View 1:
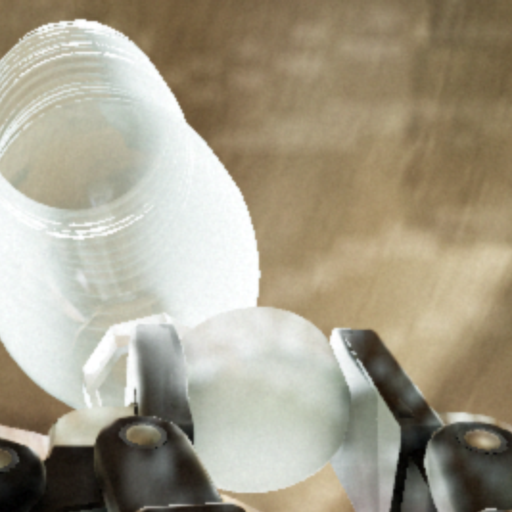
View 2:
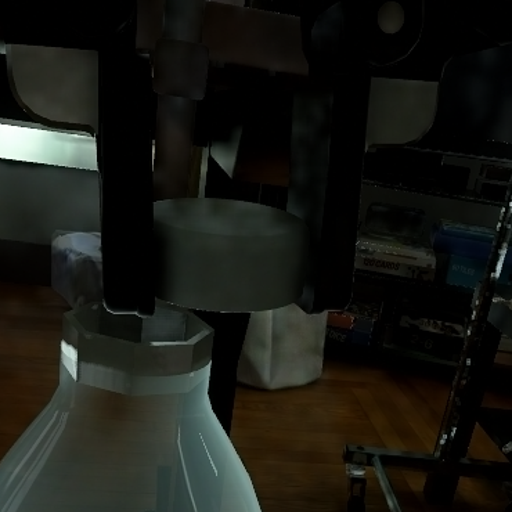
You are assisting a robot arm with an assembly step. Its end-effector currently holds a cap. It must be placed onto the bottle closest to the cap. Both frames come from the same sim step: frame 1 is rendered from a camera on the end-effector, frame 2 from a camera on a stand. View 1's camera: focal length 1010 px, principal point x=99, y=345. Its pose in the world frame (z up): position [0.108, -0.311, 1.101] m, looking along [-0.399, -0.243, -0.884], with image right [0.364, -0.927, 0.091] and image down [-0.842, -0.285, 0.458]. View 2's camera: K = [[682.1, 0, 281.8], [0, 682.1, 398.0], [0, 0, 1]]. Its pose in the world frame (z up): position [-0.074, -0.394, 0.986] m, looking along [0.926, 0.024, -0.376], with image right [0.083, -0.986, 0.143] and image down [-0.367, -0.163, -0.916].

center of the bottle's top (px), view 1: x=157, y=397
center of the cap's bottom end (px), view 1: x=248, y=382
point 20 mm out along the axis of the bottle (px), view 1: x=176, y=462
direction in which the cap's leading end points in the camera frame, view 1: [-0.03, -0.53, 0.85]
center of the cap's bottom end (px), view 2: x=220, y=283
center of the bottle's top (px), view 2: x=140, y=321
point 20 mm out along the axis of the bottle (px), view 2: x=148, y=198
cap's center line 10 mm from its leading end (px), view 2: x=224, y=226
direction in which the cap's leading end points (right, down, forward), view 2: [-0.10, 0.88, 0.46]
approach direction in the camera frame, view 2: [-0.14, 0.92, 0.38]
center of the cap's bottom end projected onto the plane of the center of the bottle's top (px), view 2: x=216, y=315
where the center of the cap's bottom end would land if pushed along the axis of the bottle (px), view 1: x=241, y=365
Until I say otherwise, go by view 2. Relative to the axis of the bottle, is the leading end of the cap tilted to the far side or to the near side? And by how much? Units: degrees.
5.0° to the far side
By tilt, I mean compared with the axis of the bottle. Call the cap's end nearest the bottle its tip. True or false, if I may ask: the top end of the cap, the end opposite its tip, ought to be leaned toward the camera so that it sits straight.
False
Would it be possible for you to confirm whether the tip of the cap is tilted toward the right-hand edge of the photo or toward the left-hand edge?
It is tilted toward the right-hand edge.
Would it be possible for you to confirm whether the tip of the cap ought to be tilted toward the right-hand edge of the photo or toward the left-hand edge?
It ought to be tilted toward the left-hand edge.
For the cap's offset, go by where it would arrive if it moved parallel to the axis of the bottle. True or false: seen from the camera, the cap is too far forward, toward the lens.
False
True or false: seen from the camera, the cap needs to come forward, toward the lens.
True
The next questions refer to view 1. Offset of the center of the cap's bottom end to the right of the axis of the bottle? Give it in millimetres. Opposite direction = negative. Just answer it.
15.3
